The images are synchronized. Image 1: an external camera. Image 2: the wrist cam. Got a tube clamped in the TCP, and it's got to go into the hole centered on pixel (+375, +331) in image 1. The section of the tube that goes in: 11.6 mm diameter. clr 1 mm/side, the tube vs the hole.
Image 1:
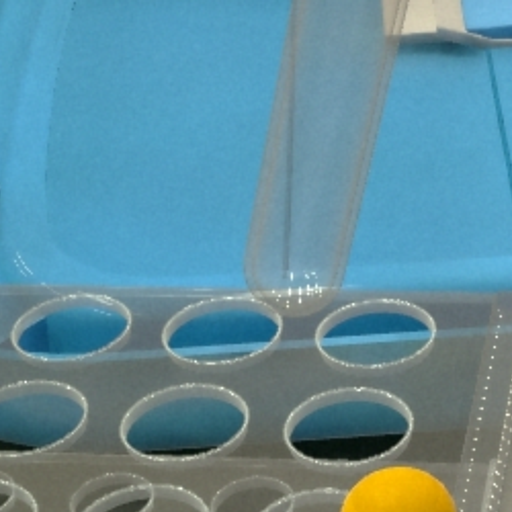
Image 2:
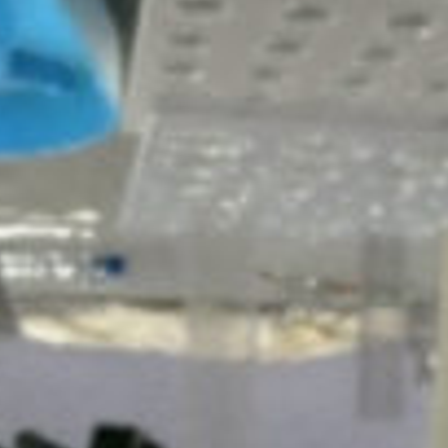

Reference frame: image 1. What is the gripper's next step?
Swing the tube's back end 17° to the left and 3° further from the camera, pivoting on its leading end. Move the tube 10 mm to the right and 2 mm further from the camera. Then push it straight in.
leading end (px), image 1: (285, 307)
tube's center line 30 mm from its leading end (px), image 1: (333, 81)
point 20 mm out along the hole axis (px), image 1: (359, 185)
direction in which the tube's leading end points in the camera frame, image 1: [-0.25, 0.77, 0.59]
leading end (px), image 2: (223, 193)
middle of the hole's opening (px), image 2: (207, 142)
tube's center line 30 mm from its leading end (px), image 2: (220, 369)
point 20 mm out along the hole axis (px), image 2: (202, 273)
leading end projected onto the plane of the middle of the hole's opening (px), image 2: (225, 156)
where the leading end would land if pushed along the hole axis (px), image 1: (291, 348)
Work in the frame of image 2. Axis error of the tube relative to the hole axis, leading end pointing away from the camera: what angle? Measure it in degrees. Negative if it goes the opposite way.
17
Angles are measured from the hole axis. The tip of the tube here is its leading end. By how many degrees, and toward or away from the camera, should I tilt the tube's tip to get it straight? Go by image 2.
17 degrees, toward the camera.
